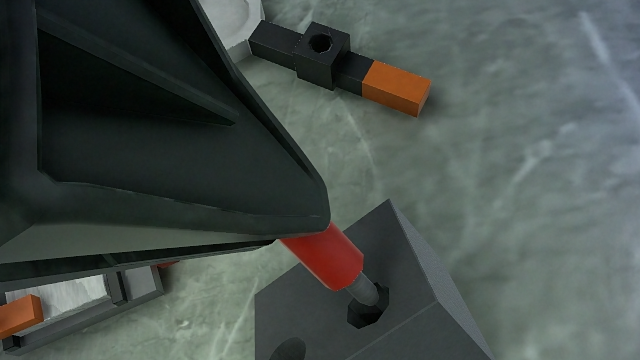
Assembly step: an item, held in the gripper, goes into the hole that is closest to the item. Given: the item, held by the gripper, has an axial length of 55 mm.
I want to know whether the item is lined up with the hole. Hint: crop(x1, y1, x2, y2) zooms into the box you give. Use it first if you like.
crop(270, 190, 420, 340)
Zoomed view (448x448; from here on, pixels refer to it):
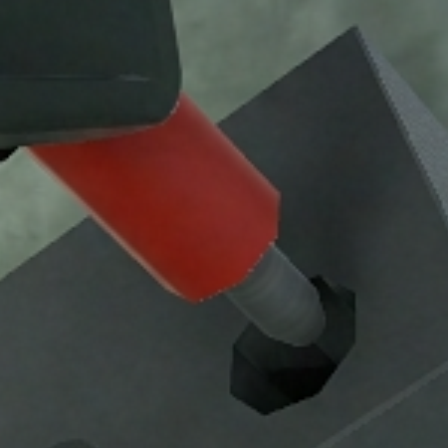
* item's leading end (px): (310, 330)
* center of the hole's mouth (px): (292, 343)
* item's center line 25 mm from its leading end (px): (138, 156)
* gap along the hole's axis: 2 mm
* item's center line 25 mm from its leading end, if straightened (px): (139, 160)
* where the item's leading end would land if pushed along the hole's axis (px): (322, 343)

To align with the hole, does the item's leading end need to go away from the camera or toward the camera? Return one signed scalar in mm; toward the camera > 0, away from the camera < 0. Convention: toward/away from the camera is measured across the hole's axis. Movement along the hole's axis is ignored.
-3

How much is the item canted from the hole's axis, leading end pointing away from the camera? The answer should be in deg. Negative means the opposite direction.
-1

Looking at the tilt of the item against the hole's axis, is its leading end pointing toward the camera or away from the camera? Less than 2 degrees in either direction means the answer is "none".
none

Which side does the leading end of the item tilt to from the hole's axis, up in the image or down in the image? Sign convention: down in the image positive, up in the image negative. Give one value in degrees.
0
